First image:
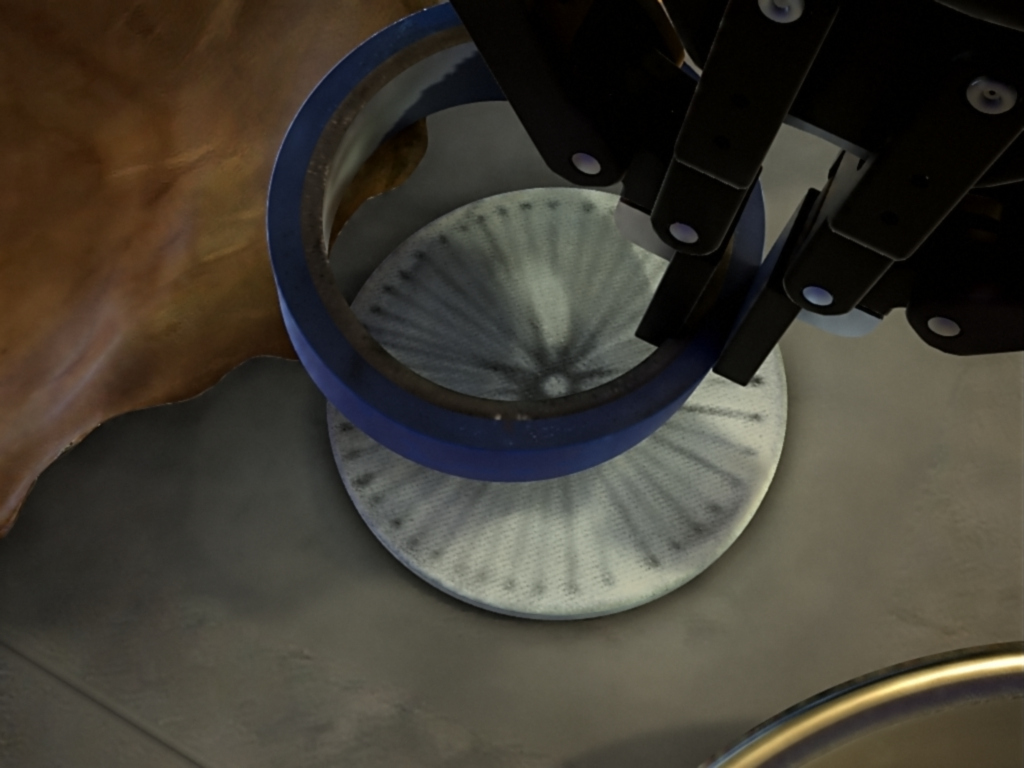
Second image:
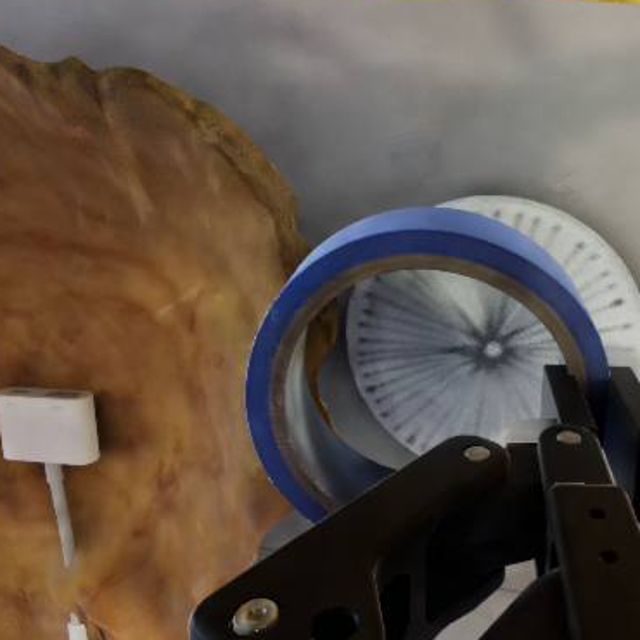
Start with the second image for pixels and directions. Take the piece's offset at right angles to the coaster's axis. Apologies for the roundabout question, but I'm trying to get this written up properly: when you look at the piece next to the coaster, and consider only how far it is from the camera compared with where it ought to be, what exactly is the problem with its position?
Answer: It's too close to the camera
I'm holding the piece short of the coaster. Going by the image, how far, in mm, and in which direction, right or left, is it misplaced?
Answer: 16.5 mm, left
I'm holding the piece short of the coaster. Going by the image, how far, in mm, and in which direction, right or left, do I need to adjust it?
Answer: 16.5 mm, right
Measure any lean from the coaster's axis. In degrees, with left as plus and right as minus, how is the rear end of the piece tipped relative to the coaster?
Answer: -7°
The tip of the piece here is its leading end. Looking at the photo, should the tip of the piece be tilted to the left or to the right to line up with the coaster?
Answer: To the right.
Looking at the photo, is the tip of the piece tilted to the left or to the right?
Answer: To the left.
